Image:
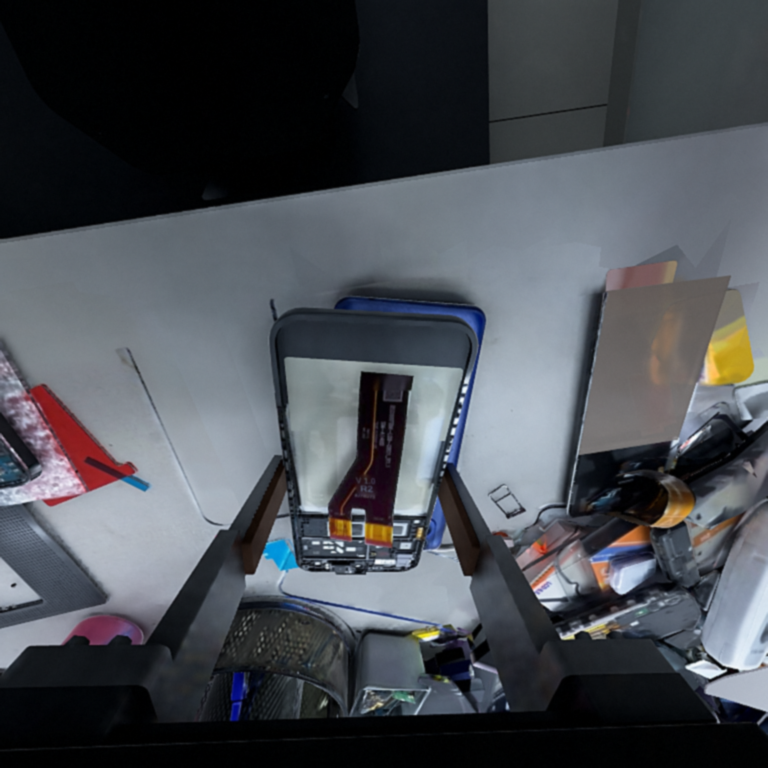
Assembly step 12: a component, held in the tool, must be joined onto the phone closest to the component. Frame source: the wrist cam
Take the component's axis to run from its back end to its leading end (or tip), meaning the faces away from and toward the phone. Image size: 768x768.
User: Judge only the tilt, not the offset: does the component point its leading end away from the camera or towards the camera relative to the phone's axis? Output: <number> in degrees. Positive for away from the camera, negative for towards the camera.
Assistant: -9.2
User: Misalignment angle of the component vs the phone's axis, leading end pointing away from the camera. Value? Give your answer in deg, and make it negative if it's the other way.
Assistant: -9.2
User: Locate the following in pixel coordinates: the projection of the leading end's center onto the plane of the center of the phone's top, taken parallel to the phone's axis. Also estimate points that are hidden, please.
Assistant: [363, 450]
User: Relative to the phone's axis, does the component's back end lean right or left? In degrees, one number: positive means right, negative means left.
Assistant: -4.8
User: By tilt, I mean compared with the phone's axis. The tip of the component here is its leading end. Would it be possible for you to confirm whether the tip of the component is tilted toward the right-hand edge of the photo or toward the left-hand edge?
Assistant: It is tilted toward the right-hand edge.
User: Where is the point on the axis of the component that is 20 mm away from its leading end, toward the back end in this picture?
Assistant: [363, 507]
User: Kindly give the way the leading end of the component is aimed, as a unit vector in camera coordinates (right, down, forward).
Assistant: [-0.03, -0.51, 0.86]
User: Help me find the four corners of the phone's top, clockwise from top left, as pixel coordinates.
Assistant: [334, 297], [490, 309], [440, 551], [329, 555]
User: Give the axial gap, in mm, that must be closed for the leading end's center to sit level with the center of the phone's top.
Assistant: 18.2 mm
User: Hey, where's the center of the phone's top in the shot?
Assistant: [398, 450]
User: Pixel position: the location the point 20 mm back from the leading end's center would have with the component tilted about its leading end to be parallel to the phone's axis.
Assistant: [366, 501]
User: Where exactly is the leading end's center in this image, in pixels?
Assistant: [364, 471]
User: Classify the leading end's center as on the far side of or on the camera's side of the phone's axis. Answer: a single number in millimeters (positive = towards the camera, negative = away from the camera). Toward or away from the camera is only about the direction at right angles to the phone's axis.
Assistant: 3.3
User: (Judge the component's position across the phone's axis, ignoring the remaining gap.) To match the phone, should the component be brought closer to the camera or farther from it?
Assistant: Farther
